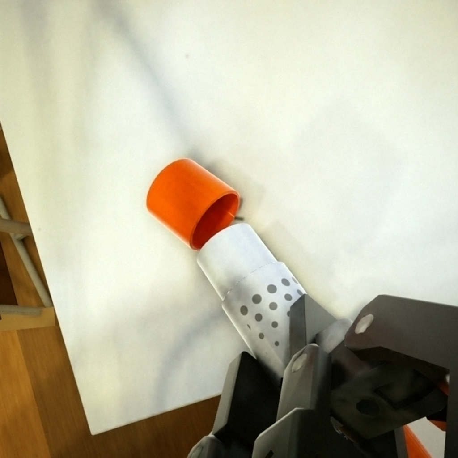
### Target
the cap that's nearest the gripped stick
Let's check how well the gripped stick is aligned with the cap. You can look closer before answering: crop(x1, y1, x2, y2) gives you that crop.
crop(140, 150, 360, 370)
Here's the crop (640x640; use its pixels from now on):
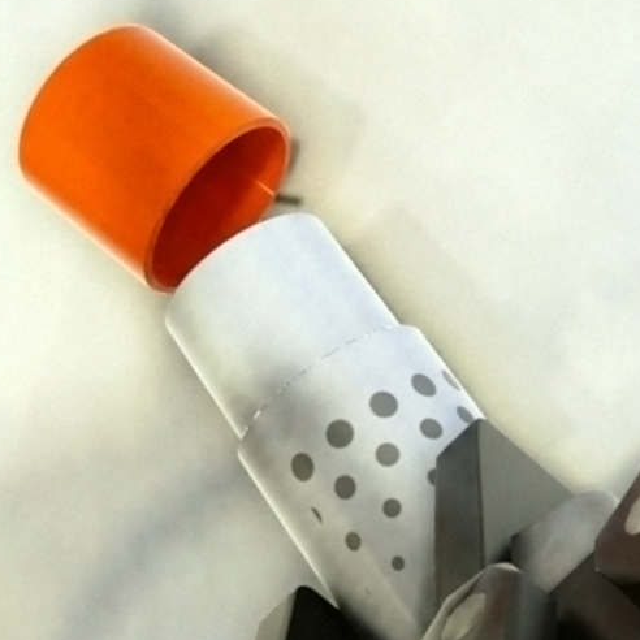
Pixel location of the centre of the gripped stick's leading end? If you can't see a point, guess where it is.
(245, 276)
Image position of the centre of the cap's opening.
(220, 208)
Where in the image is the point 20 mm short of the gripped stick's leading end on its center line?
(334, 401)
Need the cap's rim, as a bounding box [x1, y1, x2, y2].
[152, 126, 286, 287]
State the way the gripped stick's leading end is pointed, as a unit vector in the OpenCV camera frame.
[-0.54, -0.73, 0.42]
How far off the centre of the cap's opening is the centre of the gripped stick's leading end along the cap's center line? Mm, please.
7.9 mm
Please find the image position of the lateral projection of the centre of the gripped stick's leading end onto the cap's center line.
(266, 243)
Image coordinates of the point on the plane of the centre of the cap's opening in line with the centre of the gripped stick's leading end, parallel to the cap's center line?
(200, 241)
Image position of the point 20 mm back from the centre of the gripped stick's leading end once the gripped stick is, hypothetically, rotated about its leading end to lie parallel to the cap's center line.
(366, 371)
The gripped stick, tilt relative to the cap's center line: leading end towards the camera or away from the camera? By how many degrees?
3 deg away
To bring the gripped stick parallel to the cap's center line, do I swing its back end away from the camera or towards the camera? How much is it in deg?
3 deg away
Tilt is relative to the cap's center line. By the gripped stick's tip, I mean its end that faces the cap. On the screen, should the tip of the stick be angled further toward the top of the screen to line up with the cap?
No
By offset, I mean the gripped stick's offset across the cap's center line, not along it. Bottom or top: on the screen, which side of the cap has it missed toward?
bottom
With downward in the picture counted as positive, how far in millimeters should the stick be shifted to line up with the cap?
-4.9 mm
